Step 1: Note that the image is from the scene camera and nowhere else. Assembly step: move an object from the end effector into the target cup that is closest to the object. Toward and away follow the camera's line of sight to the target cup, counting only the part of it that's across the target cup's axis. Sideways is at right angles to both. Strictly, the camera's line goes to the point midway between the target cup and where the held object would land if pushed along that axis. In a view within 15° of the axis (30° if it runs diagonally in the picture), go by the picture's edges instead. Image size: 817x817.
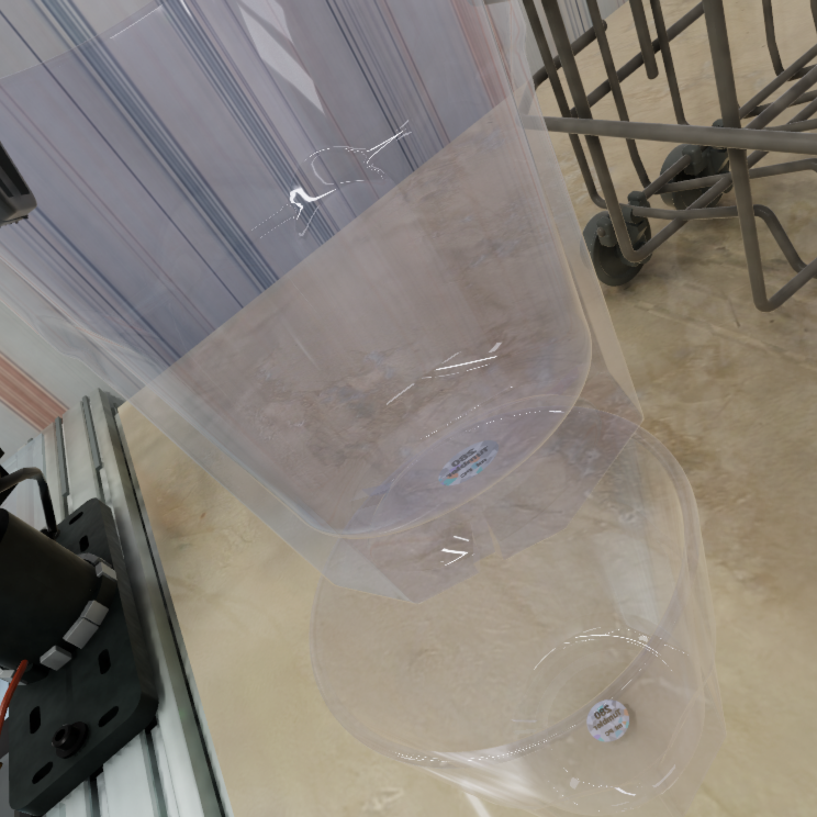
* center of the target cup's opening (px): (482, 554)
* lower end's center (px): (476, 475)
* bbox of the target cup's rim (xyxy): [317, 412, 682, 751]
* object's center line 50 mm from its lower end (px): (305, 216)
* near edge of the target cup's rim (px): (583, 706)
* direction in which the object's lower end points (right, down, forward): [0.50, 0.72, 0.48]
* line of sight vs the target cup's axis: 44°
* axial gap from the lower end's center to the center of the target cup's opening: 16 mm
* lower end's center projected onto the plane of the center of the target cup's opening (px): (511, 526)

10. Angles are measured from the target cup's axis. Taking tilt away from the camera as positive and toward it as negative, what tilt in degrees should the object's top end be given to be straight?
-15°

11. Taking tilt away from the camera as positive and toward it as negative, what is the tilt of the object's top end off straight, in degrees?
+15°

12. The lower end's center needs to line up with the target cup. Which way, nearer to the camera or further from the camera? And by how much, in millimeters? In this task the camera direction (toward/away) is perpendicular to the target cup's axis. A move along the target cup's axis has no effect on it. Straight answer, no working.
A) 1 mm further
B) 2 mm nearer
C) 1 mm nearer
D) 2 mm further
B

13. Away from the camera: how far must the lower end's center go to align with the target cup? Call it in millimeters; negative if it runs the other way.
-2
